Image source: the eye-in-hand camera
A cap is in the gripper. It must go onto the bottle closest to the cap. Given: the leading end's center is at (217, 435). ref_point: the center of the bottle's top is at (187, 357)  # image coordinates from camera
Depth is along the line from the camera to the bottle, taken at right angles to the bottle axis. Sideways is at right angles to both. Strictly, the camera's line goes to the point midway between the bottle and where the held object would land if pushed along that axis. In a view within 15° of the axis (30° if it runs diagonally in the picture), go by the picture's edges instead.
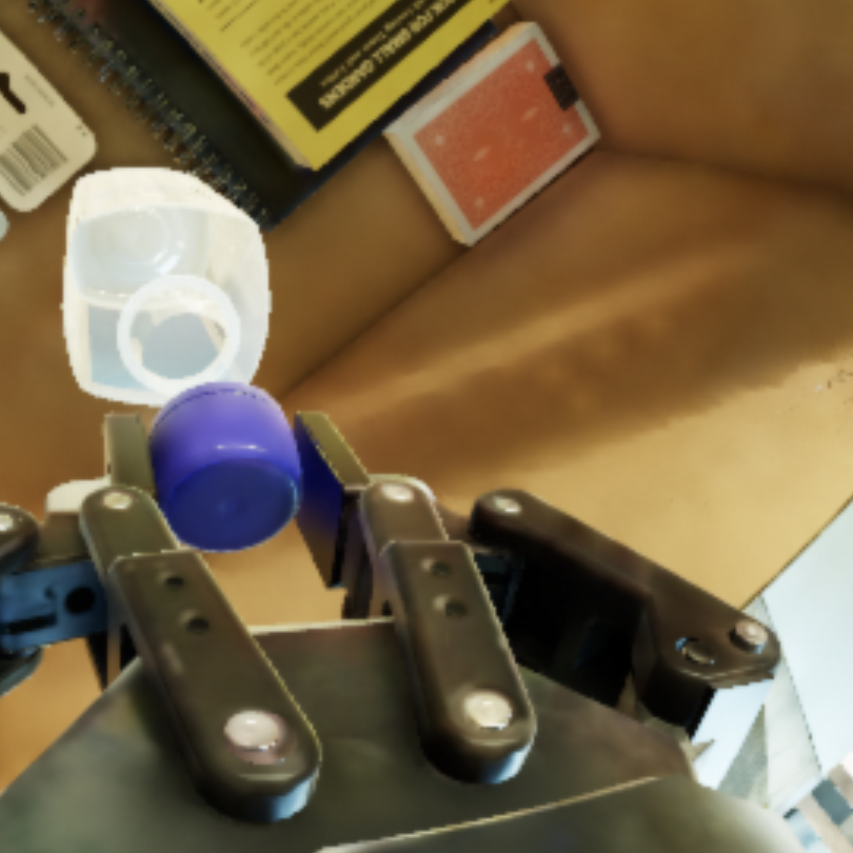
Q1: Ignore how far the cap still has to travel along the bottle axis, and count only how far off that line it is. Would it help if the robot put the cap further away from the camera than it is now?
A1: No

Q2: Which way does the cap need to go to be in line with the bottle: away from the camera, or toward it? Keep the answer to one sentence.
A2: It needs to go toward the camera.

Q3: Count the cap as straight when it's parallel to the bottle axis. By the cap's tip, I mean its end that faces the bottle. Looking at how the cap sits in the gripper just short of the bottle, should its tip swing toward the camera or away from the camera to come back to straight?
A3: Its tip should swing 14° away from the camera.

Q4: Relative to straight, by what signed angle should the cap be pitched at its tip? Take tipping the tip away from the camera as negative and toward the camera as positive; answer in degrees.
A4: -14°

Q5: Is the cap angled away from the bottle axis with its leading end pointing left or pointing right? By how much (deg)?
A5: 6° right
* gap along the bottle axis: 31 mm
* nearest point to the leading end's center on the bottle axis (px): (206, 404)
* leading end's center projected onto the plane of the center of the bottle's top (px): (197, 384)
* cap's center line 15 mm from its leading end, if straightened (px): (228, 466)
